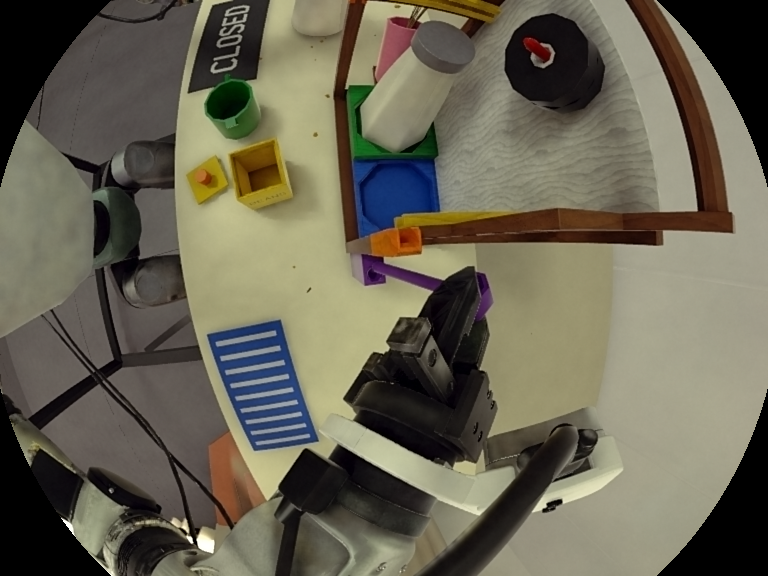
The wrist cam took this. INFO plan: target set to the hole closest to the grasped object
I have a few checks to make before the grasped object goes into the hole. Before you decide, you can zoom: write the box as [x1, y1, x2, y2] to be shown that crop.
[340, 200, 440, 300]
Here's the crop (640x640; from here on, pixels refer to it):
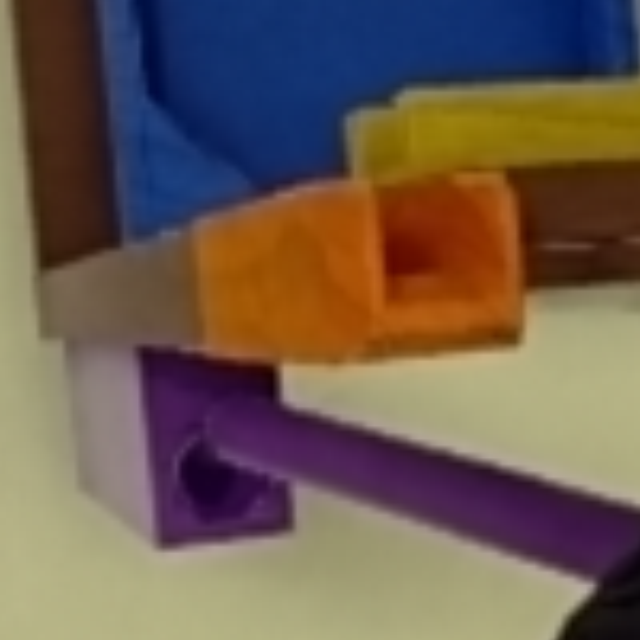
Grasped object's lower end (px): (227, 423)
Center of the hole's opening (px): (220, 472)
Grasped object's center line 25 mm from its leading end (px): (333, 455)
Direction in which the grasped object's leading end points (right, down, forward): [-0.56, -0.23, 0.80]
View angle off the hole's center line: 12°
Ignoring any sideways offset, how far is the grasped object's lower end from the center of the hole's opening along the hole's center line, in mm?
Unclear when looking along the axis: roughly 0 to 15 mm. A look from the side would help.
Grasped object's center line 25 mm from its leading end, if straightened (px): (267, 434)
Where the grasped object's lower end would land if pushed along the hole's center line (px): (222, 421)
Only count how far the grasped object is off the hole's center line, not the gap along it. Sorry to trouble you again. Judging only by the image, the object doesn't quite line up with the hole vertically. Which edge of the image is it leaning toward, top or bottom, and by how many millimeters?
Top, 7 mm
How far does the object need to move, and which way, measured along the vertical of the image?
7 mm toward the bottom
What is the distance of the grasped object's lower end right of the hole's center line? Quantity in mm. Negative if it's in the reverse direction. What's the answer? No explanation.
0
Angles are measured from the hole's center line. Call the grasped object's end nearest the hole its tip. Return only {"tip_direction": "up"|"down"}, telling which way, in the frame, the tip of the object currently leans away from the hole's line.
{"tip_direction": "up"}
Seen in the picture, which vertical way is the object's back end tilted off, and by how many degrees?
Down, 7°
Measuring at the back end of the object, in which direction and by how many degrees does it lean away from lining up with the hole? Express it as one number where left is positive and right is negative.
-21°
